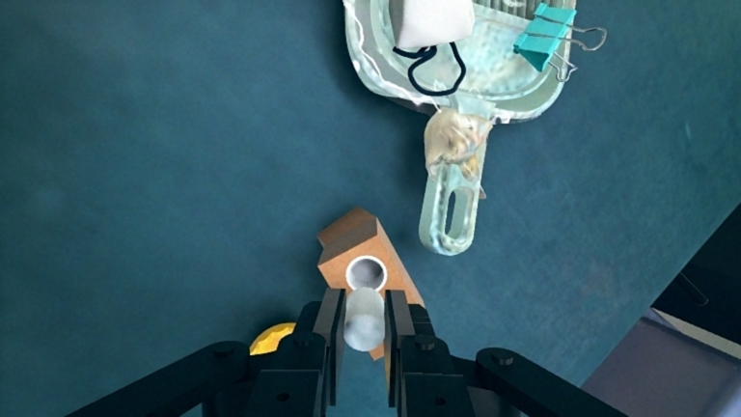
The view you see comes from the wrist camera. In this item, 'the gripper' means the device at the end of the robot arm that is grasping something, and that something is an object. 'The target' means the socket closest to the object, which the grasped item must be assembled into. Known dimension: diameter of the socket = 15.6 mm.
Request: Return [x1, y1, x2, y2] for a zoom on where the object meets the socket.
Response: [300, 240, 430, 370]
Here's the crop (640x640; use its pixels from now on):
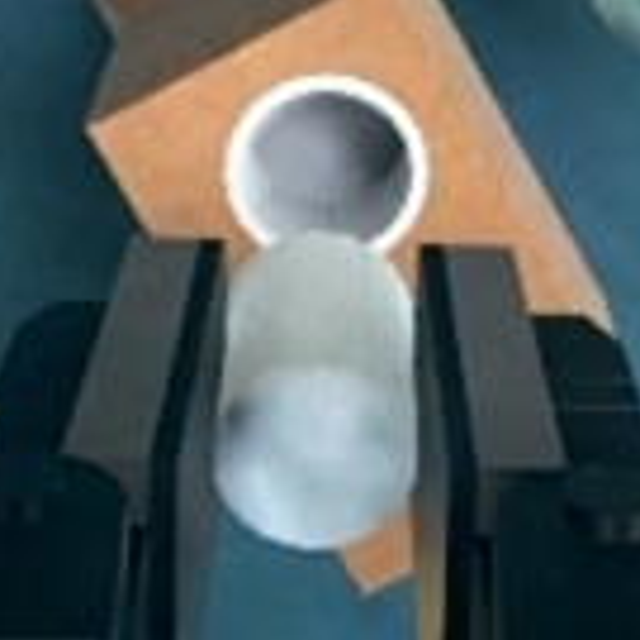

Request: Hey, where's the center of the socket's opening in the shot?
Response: [326, 172]

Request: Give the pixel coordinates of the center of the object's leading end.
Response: [319, 309]

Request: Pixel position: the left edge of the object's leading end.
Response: [226, 306]

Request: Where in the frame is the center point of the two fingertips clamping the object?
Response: [317, 410]

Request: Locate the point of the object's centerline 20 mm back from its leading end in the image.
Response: [315, 455]

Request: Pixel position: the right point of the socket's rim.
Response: [412, 175]

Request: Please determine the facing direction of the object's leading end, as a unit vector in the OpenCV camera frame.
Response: [0.00, -0.30, 0.95]

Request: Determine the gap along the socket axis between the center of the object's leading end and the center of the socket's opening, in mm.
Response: 26 mm

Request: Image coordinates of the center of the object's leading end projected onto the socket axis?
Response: [322, 290]

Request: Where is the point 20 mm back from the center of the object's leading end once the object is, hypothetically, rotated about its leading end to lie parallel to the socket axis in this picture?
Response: [314, 429]

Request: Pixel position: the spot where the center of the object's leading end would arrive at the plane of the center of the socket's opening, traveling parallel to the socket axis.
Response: [323, 189]

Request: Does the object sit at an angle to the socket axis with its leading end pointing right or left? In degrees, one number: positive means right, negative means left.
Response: 0

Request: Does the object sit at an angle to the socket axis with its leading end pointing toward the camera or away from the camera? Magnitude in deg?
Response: Toward, 6 deg

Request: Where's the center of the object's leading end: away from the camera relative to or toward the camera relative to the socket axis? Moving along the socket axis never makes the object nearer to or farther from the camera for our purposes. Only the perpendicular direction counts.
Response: Away

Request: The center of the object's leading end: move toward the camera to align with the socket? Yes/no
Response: Yes

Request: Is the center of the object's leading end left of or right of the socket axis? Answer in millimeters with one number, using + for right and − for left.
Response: 0

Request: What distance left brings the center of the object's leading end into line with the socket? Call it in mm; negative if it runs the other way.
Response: 0
